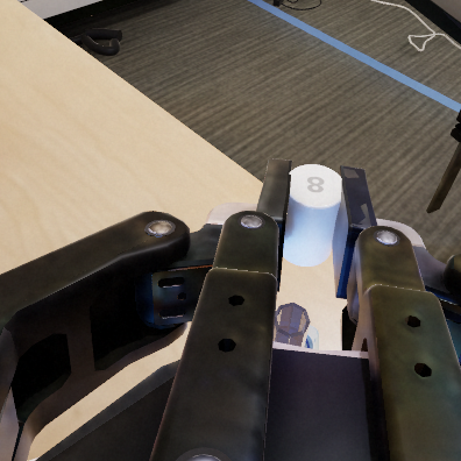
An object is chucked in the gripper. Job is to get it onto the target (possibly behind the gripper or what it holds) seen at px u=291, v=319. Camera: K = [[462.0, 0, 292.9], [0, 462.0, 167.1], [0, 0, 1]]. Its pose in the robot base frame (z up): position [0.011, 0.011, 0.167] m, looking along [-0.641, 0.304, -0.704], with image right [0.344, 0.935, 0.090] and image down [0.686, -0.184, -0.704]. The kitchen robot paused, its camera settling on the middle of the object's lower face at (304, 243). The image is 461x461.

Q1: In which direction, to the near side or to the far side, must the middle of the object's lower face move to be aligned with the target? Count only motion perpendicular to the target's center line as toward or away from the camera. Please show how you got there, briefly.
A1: Bottom at (304, 243), target at (291, 319)
Gap along the axis ≈ 33.4 mm
Pushed straight on, it lands at (294, 296)
Its miss has a component of 23.3 px to the far side
Scale that way ≈ 2.52 px/mm
Offset = 23.3 / 2.52 = 9.2 mm
Answer: near side
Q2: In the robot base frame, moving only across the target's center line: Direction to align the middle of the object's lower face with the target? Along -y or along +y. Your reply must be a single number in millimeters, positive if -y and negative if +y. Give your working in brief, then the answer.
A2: Move right ≈ 0.3 mm, along [0.50, 0.87, 0.00]
Move to the far side ≈ -9.3 mm, along [-0.87, 0.50, 0.00]
y: 0.3 × 0.87 + -9.3 × 0.5 = -4.4 mm
Answer: 4.4
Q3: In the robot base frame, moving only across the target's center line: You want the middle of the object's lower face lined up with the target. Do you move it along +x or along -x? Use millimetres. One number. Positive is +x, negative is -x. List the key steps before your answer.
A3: Move right ≈ 0.3 mm, along [0.50, 0.87, 0.00]
Move to the far side ≈ -9.3 mm, along [-0.87, 0.50, 0.00]
x: 0.3 × 0.5 + -9.3 × -0.87 = 8.2 mm
Answer: 8.2
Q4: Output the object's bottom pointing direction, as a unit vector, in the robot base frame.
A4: [0.01, -0.01, -1.00]
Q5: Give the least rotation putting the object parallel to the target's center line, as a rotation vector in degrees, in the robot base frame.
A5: [1, 0, 0]
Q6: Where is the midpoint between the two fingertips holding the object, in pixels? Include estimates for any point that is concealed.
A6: (312, 190)
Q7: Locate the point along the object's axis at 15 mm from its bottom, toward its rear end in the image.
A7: (310, 213)
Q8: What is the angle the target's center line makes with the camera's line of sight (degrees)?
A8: 27°
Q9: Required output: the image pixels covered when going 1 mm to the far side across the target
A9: 2.6
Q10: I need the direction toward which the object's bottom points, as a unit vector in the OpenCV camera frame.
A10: [-0.10, 0.71, 0.70]
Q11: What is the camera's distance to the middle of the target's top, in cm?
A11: 17.3 cm
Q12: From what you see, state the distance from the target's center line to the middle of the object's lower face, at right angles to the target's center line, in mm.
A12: 9.3 mm
